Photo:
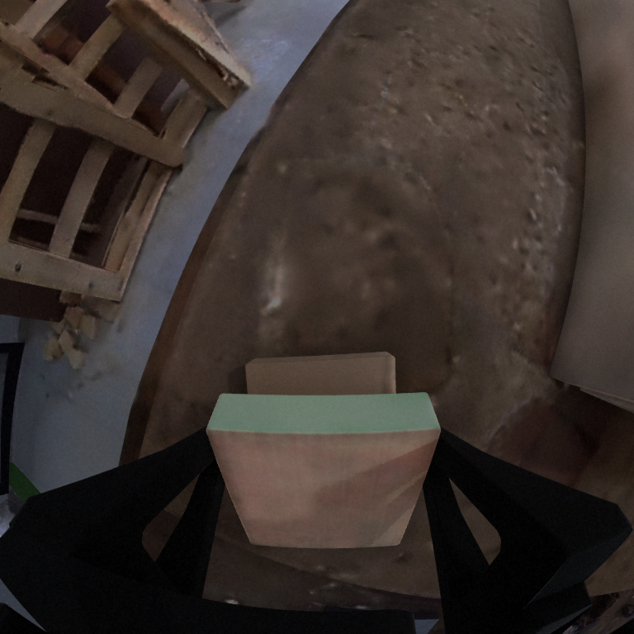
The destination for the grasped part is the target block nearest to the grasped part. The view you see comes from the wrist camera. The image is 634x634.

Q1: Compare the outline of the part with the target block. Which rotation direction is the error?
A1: Clockwise
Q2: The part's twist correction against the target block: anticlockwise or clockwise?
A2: The twist correction is anticlockwise.
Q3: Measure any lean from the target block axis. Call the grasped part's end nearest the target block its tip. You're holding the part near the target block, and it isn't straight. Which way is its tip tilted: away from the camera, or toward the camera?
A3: toward
